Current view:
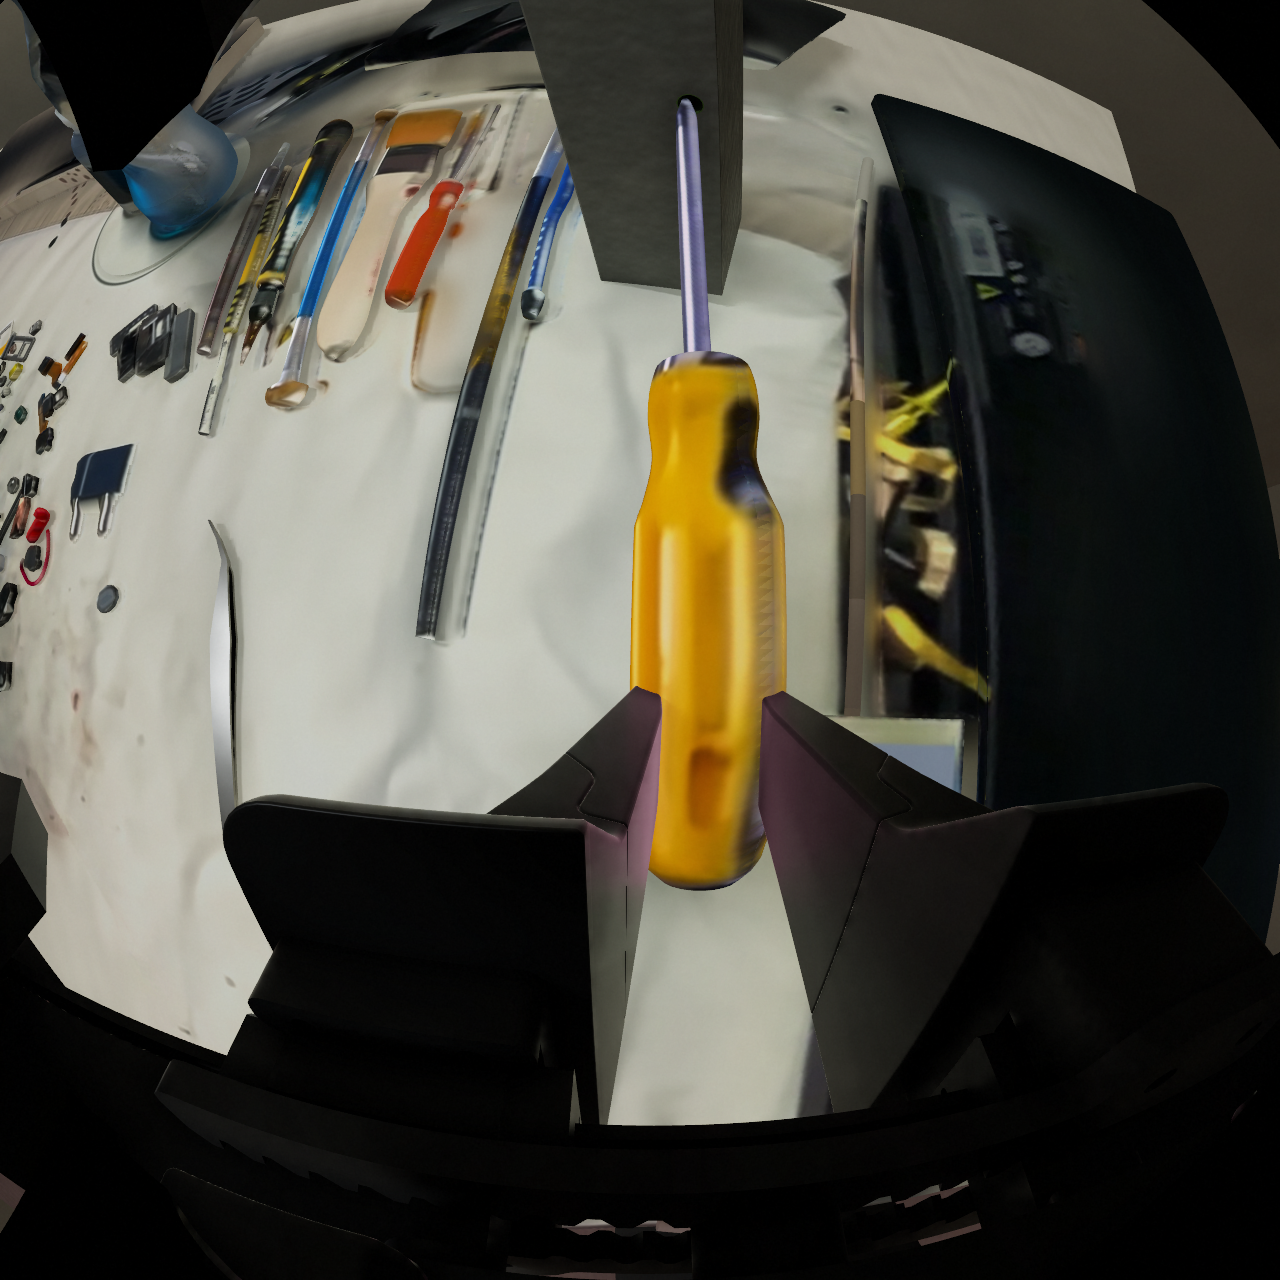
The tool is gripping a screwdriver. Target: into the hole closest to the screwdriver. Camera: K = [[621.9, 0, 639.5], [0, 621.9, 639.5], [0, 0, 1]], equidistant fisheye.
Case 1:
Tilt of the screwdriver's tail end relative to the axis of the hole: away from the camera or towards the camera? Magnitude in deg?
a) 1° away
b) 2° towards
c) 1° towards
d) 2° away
d
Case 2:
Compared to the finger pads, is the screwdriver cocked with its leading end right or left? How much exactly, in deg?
left, 1°
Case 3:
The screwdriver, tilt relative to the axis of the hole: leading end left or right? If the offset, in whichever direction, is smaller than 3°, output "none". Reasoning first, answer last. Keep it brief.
Leading end at (685, 101)
50 mm back along its center line: (692, 245)
If it were straight, that would be at (637, 226)
The difference has a component of 58.5 px right
At about 4.76 px/mm, that's 58.5 / 4.76 = 12.3 mm
Its tail end leans asin(12.3 / 50) = 14° that way, so its leading end points left
Answer: left
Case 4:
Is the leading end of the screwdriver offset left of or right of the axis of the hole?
left
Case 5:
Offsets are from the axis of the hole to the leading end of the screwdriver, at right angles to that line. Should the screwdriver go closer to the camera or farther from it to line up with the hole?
Farther
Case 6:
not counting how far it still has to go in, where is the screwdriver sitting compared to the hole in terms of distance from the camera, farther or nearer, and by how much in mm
nearer, 4.4 mm
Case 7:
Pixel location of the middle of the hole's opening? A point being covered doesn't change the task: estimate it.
(690, 104)
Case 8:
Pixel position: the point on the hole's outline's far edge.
(686, 113)
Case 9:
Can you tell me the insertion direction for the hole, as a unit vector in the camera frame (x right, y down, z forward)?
[0.24, -0.97, 0.09]
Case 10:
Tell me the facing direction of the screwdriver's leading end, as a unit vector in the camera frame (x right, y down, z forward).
[0.00, -1.00, 0.00]
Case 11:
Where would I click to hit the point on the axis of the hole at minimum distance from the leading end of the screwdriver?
(686, 114)
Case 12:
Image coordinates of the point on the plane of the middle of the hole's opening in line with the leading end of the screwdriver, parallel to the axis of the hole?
(689, 91)
